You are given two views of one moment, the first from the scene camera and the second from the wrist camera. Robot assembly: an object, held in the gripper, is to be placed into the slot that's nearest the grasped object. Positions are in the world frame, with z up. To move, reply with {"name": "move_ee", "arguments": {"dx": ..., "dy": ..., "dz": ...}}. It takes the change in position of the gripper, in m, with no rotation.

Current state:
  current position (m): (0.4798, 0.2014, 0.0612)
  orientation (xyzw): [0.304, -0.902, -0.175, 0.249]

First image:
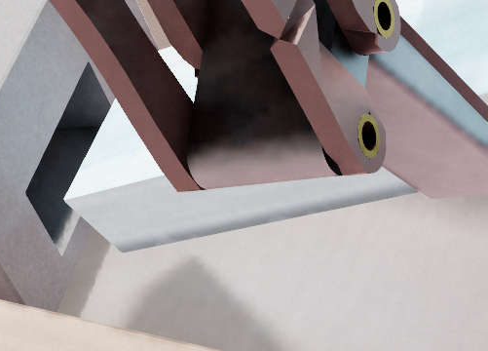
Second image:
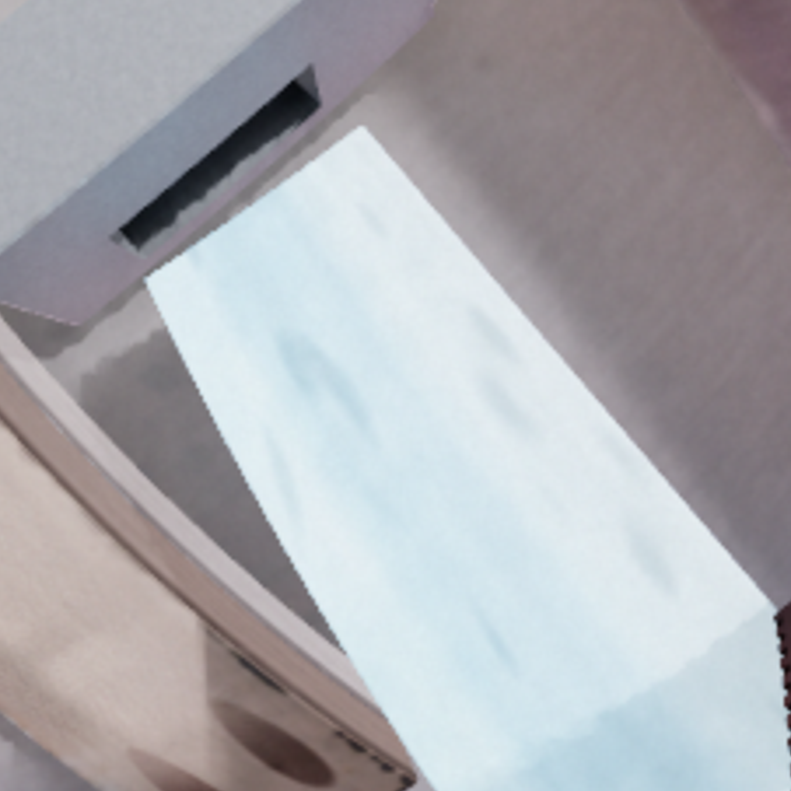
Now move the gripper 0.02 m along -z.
{"name": "move_ee", "arguments": {"dx": 0.0000, "dy": 0.0000, "dz": -0.0200}}

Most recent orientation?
[0.304, -0.902, -0.175, 0.249]
